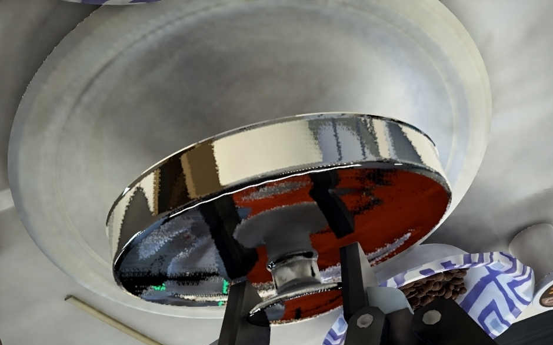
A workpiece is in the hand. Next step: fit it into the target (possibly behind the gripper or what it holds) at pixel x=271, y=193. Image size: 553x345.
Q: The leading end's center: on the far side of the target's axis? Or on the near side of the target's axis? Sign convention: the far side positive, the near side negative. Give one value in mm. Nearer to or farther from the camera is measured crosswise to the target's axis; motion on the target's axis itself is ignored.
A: -28
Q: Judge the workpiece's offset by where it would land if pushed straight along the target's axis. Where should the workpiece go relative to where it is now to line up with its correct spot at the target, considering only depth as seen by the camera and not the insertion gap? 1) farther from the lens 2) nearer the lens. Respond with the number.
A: 1
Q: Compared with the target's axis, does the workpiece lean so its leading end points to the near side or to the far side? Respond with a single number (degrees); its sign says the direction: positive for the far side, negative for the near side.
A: -18.3
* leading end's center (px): (280, 211)
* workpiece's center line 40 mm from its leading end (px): (304, 308)
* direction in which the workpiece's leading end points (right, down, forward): [-0.24, -0.87, 0.43]
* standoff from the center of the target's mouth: 38 mm
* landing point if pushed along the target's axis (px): (262, 151)
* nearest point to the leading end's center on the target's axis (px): (288, 252)
